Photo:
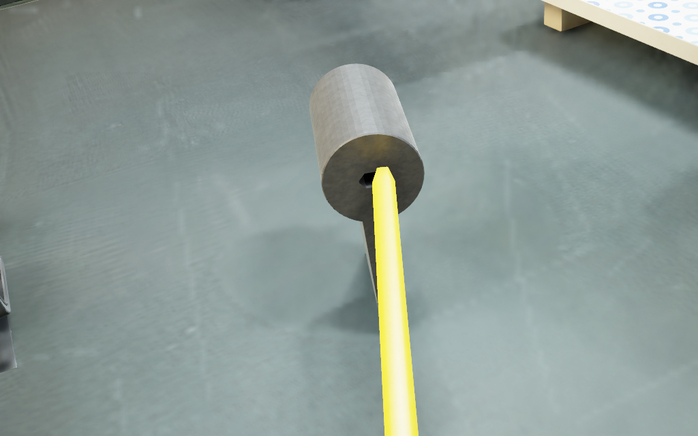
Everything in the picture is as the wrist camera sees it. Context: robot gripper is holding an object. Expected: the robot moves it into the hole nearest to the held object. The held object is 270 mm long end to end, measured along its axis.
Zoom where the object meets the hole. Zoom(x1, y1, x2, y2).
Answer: zoom(320, 120, 430, 230)
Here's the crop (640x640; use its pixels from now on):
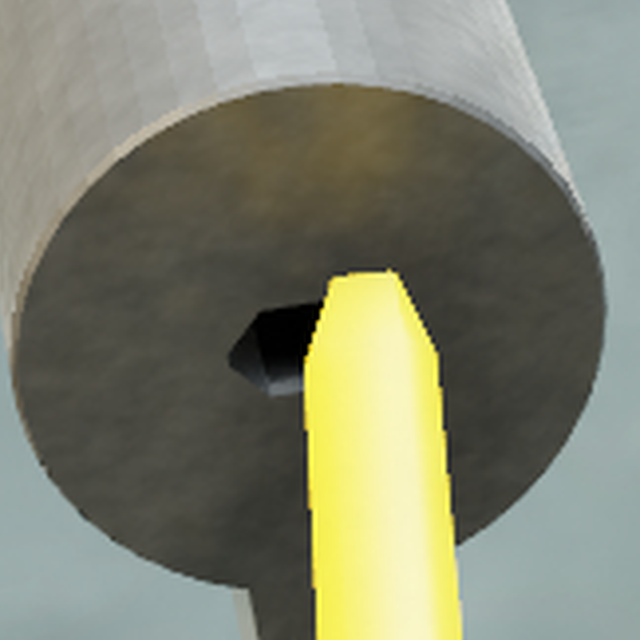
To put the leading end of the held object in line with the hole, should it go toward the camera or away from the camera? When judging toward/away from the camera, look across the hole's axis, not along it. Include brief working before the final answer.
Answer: Leading end at [364, 278], hole at [311, 346]
Gap along the axis ≈ 4.1 mm
Pushed straight in, it lands at [352, 239]
Its miss has a component of 92.4 px toward the camera
Scale that way ≈ 16.37 px/mm
Offset = 92.4 / 16.37 = 5.6 mm
Answer: Away
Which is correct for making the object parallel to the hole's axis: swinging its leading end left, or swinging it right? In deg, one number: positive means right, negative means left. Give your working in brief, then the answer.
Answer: Leading end at [364, 278]
20 mm back along its center line: [380, 501]
If it were straight, that would be at [425, 489]
The difference has a component of 47.0 px left
At about 21.05 px/mm, that's 47.0 / 21.05 = 2.2 mm
Its tail end leans asin(2.2 / 20) = 6° that way, so its leading end points right
Answer: -6
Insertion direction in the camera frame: [-0.11, -0.55, 0.83]
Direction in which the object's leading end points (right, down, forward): [0.00, -0.58, 0.81]
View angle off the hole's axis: 32°
